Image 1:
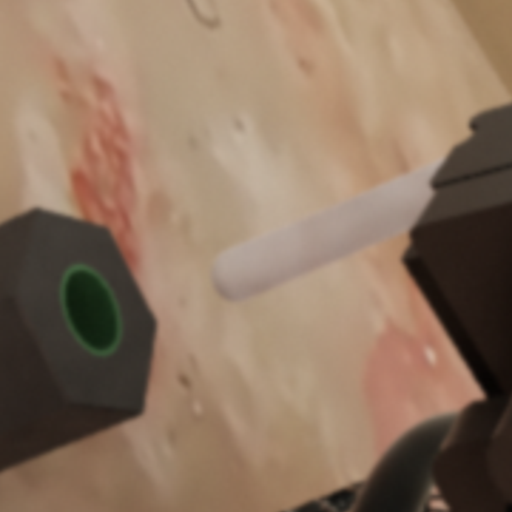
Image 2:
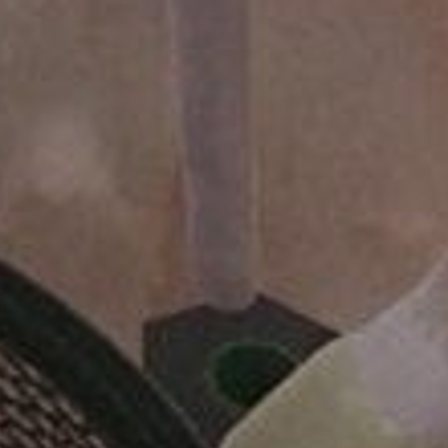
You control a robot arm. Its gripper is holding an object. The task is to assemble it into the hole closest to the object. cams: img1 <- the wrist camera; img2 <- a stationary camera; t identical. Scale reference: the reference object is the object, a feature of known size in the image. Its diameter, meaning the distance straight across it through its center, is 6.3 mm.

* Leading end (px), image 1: (215, 283)
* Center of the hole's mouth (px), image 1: (91, 309)
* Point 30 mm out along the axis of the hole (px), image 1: (289, 222)
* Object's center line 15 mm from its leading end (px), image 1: (320, 239)
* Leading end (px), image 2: (227, 299)
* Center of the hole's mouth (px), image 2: (258, 377)
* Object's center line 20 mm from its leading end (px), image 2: (219, 167)
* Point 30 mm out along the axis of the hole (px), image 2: (258, 217)
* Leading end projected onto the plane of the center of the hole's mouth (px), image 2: (231, 392)
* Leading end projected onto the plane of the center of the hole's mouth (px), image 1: (89, 338)

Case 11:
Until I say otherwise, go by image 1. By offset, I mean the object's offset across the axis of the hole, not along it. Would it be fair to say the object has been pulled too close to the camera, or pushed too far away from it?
pulled

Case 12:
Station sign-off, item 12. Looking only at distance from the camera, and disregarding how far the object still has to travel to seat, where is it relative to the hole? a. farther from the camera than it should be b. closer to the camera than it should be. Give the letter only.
b

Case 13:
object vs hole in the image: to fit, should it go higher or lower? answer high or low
high

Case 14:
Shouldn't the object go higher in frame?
Yes

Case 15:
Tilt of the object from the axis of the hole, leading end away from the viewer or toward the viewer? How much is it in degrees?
Away, 0.4 degrees
